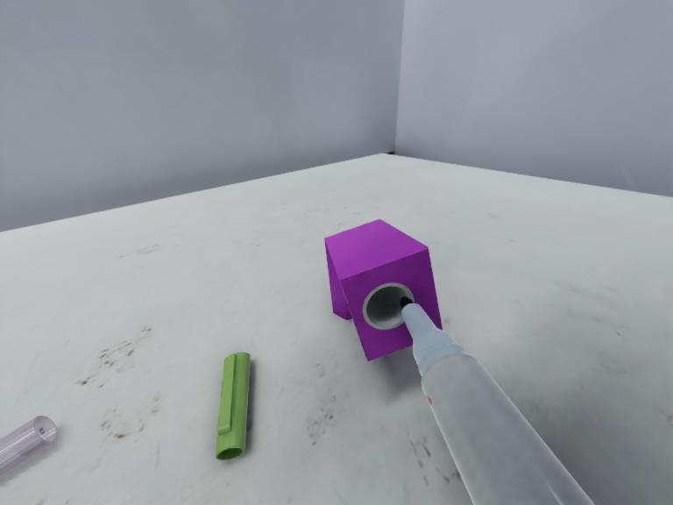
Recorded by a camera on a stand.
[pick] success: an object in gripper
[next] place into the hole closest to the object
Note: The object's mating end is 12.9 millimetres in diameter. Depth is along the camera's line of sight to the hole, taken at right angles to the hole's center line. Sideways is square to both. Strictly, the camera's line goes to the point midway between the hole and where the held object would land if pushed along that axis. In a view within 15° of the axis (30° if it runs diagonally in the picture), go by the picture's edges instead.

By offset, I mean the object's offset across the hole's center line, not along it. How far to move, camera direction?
0.9 mm away from the camera.

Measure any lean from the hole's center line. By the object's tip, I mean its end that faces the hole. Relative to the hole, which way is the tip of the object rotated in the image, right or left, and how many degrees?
Right, 5 degrees

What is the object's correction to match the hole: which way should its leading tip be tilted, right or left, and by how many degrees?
Left, 5 degrees

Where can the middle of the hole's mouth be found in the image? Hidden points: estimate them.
(388, 307)

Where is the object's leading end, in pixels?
(403, 298)

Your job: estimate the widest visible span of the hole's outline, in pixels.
46 px

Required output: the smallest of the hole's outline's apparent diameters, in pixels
38 px

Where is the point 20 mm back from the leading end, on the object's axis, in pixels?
(428, 340)

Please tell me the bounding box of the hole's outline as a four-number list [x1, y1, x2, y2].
[366, 286, 410, 326]

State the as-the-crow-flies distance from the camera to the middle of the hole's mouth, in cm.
8.4 cm

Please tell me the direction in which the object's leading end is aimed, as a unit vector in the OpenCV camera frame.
[-0.05, -0.34, 0.94]

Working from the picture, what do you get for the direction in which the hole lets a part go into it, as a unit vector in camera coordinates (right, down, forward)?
[-0.15, -0.32, 0.93]

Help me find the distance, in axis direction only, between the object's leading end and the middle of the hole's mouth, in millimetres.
1.9 mm

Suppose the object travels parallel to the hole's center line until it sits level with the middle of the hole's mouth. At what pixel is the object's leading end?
(401, 295)
